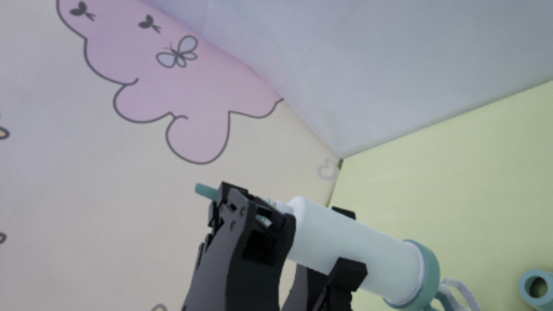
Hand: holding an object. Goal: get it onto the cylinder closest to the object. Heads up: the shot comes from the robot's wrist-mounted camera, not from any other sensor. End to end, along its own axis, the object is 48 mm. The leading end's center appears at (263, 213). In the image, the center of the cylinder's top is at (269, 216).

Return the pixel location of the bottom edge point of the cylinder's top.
(262, 233)
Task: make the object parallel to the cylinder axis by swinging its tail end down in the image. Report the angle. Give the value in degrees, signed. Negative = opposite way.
-2.3
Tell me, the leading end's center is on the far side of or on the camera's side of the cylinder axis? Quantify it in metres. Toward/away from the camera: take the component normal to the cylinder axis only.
Can't tell exactly from this view: probably between 0.006 m to the camera's side and 0.006 m to the far side. A closer look or another angle would help.
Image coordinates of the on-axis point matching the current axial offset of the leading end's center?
(263, 213)
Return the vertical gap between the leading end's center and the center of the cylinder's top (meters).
0.005 m
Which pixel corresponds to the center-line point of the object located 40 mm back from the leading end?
(206, 191)
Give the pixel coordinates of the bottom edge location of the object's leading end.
(257, 229)
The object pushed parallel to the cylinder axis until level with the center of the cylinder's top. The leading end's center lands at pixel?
(269, 216)
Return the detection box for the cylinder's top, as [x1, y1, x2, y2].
[261, 200, 277, 233]
